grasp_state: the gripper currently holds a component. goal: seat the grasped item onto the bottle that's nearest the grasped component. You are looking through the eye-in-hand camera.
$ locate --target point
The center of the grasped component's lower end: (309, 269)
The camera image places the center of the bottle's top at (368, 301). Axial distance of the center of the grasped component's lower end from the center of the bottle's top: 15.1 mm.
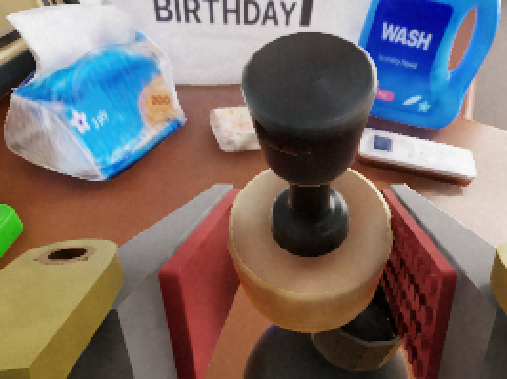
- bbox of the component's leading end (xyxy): [241, 212, 378, 334]
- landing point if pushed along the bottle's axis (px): (301, 299)
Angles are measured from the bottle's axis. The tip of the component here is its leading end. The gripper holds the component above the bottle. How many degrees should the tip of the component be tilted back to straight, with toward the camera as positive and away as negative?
+13.9°
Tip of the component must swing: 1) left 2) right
1
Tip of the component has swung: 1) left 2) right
2
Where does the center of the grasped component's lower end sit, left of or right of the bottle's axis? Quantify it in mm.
19 mm left
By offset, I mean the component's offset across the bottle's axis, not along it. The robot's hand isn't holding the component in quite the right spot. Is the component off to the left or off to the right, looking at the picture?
It's off to the left.
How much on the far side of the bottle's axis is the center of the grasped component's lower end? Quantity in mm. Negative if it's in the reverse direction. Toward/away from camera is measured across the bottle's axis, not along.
-9
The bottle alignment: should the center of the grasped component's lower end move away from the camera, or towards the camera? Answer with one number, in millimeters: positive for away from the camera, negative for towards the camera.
+9
